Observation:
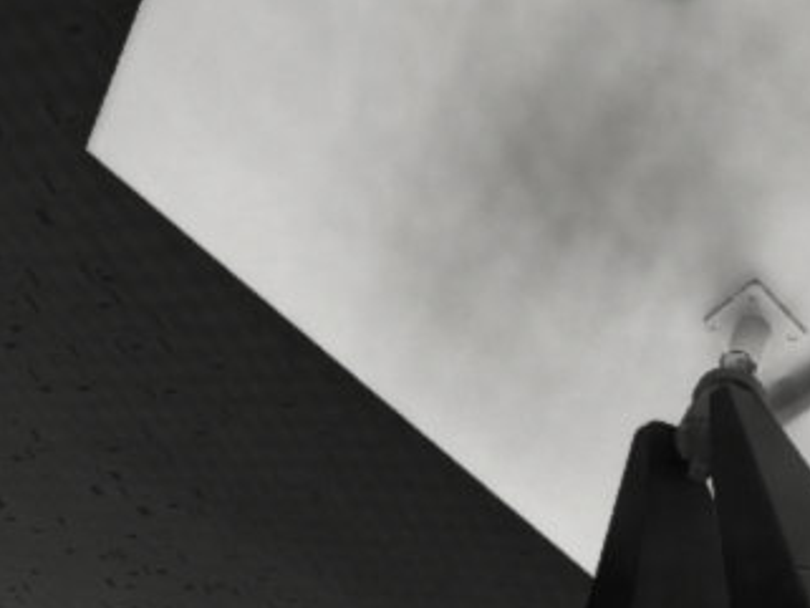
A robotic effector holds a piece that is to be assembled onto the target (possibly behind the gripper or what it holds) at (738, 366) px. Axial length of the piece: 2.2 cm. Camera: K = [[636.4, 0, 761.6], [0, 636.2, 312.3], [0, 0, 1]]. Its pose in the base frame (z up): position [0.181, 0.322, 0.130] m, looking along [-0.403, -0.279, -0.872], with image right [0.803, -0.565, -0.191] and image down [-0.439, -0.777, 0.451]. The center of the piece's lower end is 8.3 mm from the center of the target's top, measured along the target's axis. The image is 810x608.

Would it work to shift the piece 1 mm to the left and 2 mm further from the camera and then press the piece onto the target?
No. That move goes the wrong way. Shift the piece 1 mm to the left and 2 mm nearer to the camera. Then push it straight on.
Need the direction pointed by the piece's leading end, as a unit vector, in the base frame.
[0.00, -0.02, -1.00]
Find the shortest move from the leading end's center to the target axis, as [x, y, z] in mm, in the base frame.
[0.6, 2.0, 0.0]
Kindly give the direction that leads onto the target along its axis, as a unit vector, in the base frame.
[0.00, 0.00, -1.00]
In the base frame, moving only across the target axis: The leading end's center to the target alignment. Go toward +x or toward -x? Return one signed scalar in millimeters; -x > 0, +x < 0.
-1
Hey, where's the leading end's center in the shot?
(732,398)
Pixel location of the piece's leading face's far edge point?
(720,425)
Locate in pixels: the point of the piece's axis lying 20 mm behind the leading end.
(703,465)
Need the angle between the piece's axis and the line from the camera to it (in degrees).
37°
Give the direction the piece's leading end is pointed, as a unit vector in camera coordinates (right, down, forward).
[0.20, -0.44, 0.88]
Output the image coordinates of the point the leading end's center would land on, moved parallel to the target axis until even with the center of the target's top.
(741,375)
